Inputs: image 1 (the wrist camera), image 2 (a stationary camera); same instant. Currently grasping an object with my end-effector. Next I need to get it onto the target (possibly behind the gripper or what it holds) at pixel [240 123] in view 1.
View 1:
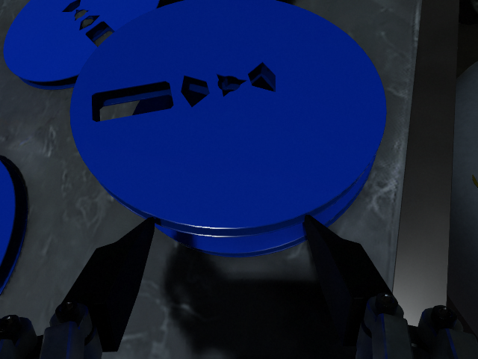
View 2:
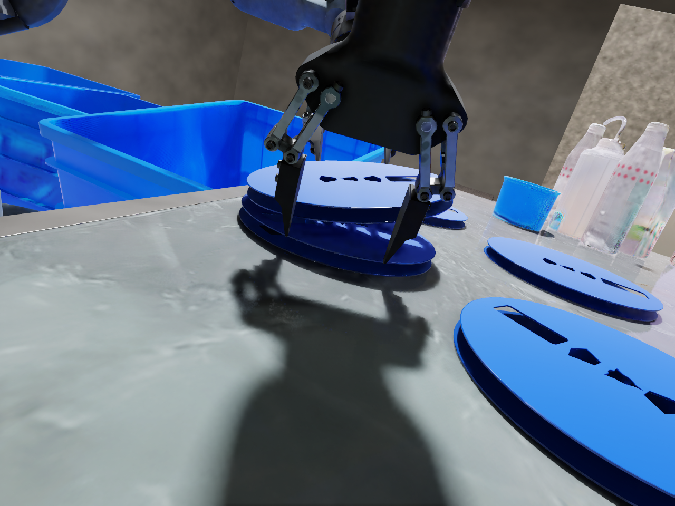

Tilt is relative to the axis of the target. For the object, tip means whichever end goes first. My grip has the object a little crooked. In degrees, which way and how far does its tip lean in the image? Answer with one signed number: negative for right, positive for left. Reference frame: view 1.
14°

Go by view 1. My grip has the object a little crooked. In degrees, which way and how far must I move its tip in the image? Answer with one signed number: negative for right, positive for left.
-14°

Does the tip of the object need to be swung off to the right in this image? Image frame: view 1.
Yes.
